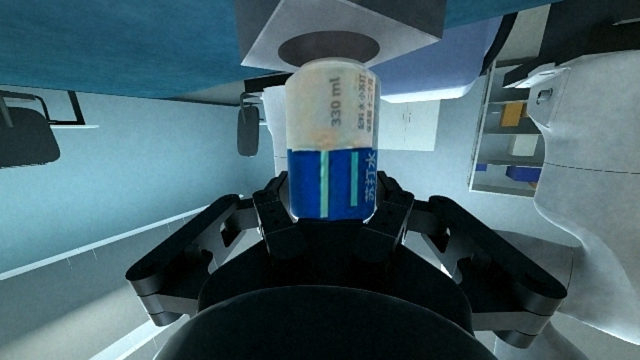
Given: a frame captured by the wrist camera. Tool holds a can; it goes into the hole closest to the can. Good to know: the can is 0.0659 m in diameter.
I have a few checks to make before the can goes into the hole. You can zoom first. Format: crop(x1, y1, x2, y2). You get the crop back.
crop(150, 0, 490, 340)
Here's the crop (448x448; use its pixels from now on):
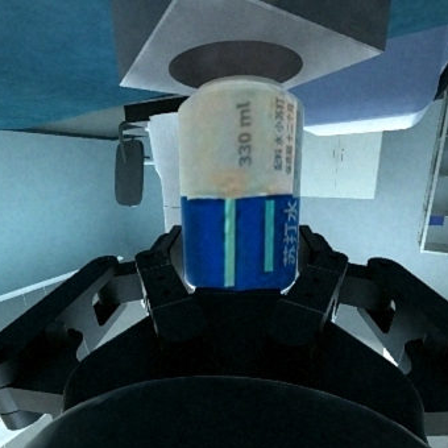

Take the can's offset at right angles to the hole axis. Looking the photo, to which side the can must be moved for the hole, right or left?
Left

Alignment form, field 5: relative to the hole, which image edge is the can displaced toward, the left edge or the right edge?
Right edge

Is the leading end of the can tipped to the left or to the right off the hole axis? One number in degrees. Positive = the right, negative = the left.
+1

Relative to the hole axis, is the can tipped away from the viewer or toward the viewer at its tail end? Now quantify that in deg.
toward, 5°

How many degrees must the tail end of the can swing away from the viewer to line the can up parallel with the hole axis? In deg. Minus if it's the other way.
+5
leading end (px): (240, 95)
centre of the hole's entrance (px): (234, 72)
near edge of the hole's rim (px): (233, 40)
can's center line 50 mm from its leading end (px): (239, 191)
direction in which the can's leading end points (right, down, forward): [0.00, -0.99, -0.17]
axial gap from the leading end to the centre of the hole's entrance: 10 mm
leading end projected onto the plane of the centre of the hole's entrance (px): (240, 73)
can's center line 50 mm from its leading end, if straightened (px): (240, 191)
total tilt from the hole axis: 5°
